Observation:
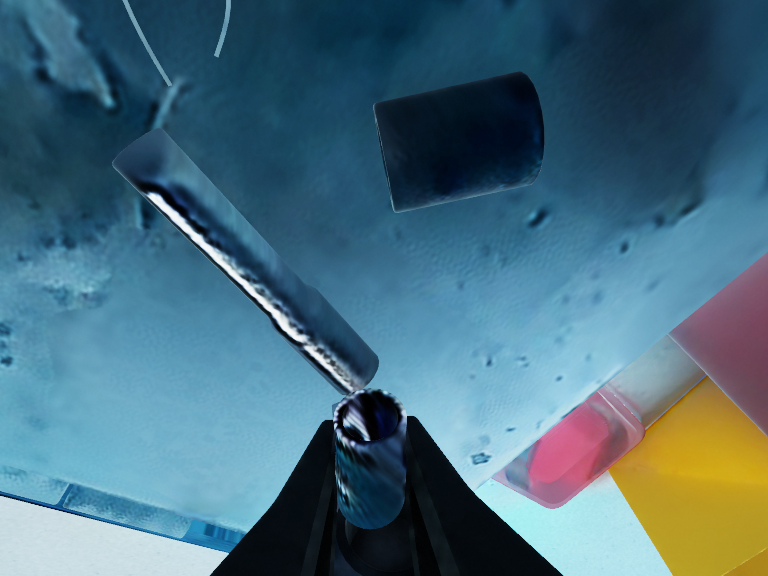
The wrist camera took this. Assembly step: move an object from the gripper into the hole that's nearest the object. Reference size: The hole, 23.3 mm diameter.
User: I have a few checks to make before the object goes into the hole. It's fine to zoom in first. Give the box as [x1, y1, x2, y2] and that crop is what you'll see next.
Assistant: [230, 296, 510, 576]
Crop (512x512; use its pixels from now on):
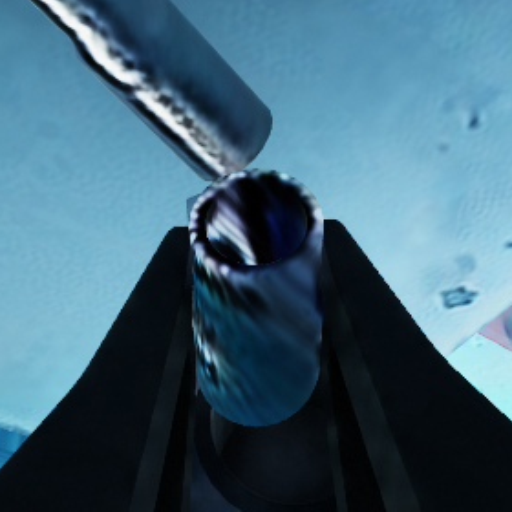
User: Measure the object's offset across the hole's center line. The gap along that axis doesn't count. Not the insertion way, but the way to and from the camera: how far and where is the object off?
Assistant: 5.7 mm too far from the camera
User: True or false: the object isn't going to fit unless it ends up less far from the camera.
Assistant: True
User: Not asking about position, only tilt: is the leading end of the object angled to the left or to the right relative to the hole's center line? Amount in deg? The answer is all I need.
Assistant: 0°
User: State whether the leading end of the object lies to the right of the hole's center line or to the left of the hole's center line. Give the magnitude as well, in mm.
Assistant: left, 5.1 mm
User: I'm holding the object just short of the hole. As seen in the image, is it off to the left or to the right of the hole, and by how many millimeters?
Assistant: To the left, 5.1 mm
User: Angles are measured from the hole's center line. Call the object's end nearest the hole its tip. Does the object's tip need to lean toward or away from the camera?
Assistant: It needs to lean toward the camera.
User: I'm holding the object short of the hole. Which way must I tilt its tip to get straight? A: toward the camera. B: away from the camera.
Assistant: A
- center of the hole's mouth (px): (293, 413)
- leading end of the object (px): (258, 362)
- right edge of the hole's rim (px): (376, 413)
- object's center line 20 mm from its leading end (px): (257, 280)
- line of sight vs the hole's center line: 30°
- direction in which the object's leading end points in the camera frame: [-0.01, 0.83, 0.56]
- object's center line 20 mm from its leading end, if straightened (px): (256, 270)
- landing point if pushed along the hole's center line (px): (258, 374)
